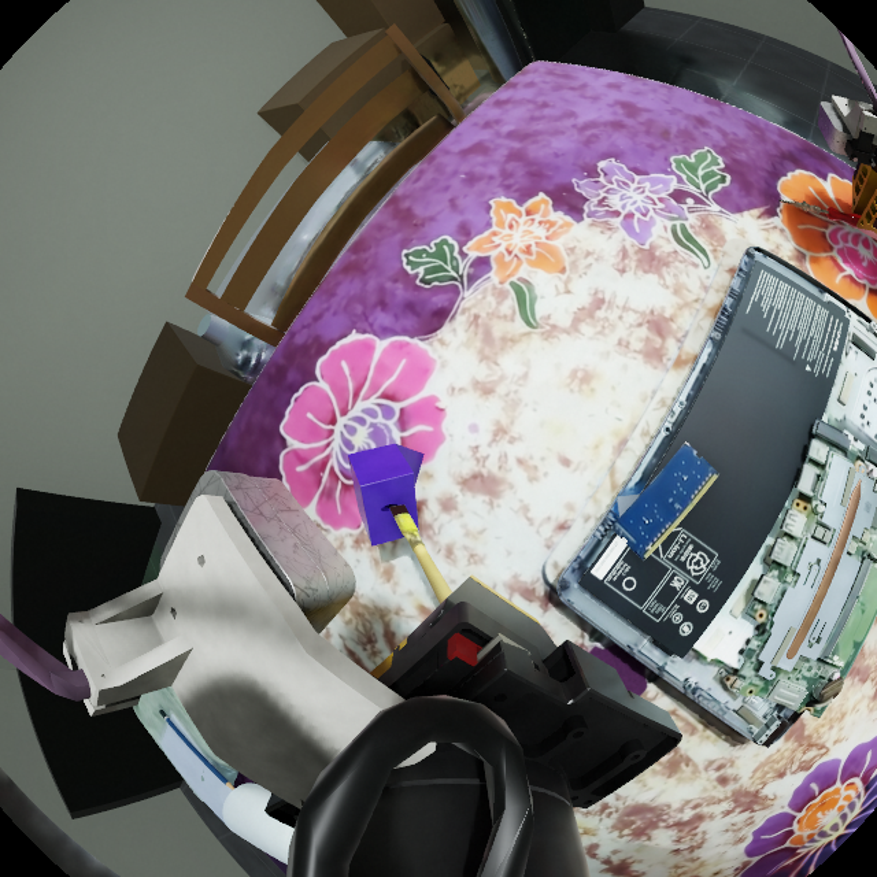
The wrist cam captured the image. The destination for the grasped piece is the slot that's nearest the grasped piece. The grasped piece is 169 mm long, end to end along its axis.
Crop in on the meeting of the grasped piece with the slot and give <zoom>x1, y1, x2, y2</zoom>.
<zoom>330, 460, 470, 600</zoom>
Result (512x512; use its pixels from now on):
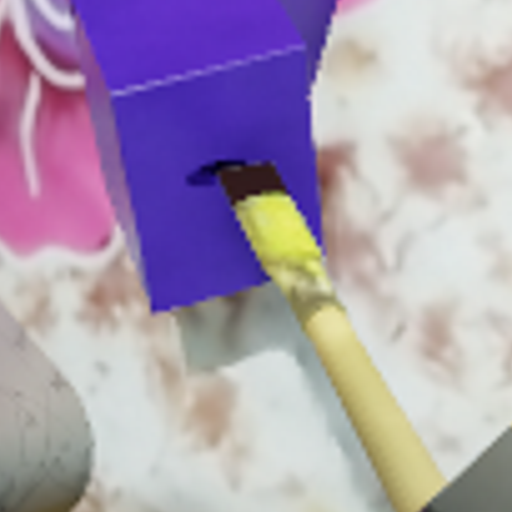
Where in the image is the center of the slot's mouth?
(217, 173)
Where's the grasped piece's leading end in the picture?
(244, 169)
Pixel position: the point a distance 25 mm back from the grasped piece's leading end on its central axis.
(291, 259)
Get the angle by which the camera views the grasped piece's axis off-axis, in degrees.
39
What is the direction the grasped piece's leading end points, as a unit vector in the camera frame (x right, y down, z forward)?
[-0.37, -0.42, 0.82]
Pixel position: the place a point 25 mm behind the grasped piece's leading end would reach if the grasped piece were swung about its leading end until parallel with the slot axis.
(292, 261)
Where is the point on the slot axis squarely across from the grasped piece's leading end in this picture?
(224, 187)
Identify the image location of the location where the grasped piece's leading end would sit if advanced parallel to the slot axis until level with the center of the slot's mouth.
(237, 155)
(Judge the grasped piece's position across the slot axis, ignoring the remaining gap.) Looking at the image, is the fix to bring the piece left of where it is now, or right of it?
The fix is to bring it left.
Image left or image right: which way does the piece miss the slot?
Image right
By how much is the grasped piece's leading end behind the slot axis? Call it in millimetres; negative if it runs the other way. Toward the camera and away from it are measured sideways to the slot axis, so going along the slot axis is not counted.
-2
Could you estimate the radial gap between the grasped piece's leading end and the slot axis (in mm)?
5
